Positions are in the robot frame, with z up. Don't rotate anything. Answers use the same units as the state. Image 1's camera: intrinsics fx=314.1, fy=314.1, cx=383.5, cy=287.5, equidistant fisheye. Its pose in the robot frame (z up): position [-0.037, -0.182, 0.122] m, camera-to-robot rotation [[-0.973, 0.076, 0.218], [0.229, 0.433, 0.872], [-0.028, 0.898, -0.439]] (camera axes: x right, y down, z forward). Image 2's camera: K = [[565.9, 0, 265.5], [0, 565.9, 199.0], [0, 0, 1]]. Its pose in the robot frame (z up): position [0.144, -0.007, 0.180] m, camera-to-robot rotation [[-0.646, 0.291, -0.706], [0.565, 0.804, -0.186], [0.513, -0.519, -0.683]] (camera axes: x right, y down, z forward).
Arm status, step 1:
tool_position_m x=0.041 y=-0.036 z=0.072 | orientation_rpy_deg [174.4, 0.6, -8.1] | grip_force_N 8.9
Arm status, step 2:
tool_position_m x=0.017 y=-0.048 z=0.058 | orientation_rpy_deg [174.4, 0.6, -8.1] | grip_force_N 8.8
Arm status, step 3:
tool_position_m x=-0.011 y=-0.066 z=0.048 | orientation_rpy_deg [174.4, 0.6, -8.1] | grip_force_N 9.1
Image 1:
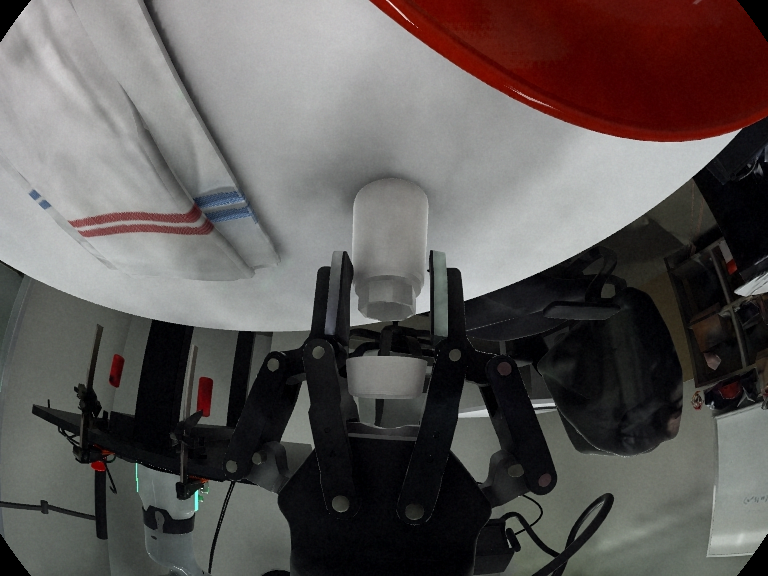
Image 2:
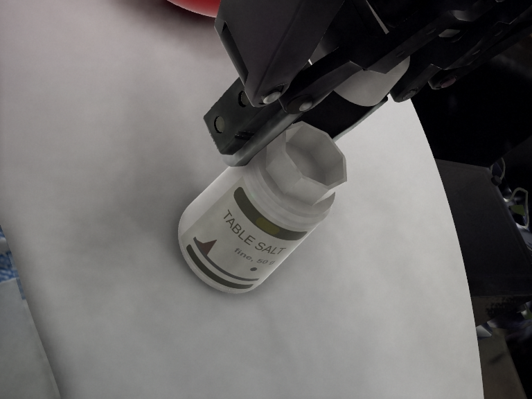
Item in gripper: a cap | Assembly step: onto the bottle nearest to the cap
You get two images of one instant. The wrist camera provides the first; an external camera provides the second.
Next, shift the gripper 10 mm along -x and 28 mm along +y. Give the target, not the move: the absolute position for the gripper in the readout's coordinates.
x=-0.021 y=-0.038 z=0.048
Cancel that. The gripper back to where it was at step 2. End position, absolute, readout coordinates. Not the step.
x=0.017 y=-0.048 z=0.058
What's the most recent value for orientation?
[174.4, 0.6, -8.1]
